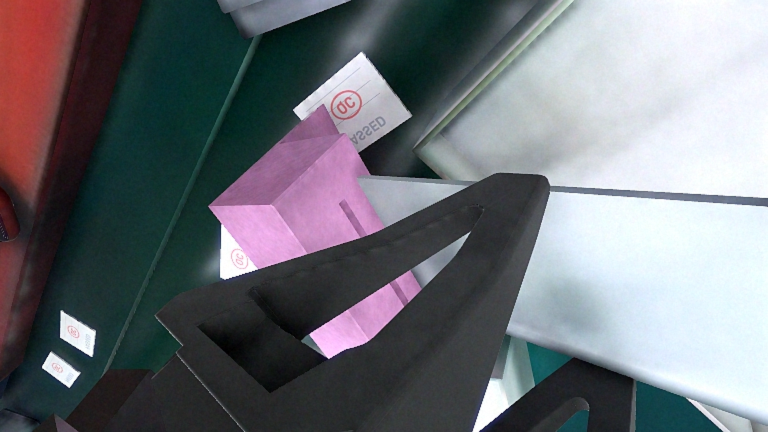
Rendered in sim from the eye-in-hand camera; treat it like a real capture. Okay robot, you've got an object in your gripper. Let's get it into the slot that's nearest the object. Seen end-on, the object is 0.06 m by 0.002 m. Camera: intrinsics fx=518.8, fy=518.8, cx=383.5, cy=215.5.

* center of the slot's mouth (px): (384, 268)
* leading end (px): (398, 246)
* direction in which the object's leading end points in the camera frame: [-0.60, -0.10, 0.80]
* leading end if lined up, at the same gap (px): (396, 269)
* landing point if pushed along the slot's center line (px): (386, 245)

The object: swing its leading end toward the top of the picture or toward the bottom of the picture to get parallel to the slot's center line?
down

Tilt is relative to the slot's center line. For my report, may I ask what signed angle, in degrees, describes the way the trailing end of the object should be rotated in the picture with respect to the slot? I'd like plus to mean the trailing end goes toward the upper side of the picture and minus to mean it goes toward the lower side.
+6.2°

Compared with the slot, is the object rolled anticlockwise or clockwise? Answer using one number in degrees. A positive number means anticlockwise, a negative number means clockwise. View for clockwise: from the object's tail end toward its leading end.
-0.8

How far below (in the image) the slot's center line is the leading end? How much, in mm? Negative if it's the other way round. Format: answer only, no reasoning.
-8.1

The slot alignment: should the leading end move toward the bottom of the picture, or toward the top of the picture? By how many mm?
8.1 mm down

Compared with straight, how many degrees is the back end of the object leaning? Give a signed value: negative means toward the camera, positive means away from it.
-7.3°
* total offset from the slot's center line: 8.1 mm
